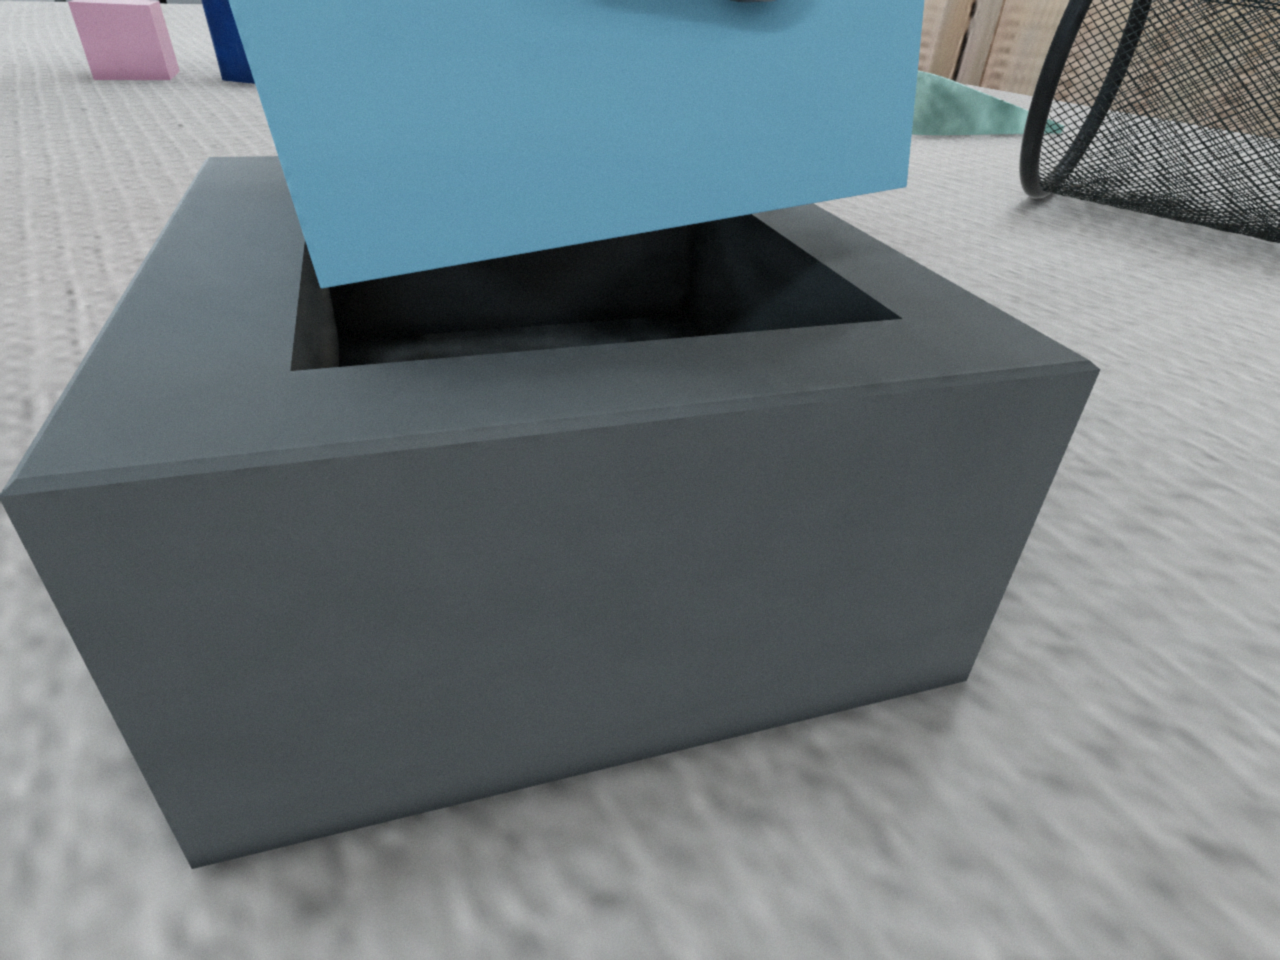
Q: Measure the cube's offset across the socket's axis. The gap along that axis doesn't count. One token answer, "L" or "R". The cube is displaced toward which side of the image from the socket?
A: R
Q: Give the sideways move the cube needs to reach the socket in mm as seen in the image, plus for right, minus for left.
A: -0.6 mm
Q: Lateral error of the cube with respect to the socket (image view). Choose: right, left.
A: Right
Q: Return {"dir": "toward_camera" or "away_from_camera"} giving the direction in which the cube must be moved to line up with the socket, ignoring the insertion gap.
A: {"dir": "toward_camera"}
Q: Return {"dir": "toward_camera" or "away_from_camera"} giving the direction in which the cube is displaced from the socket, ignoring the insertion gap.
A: {"dir": "away_from_camera"}
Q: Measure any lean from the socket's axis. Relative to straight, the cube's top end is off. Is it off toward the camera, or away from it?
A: away
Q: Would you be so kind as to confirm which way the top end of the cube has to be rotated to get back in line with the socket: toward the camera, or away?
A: Toward
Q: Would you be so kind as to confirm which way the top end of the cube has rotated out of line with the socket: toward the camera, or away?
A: Away
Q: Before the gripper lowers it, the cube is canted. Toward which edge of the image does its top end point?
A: Left
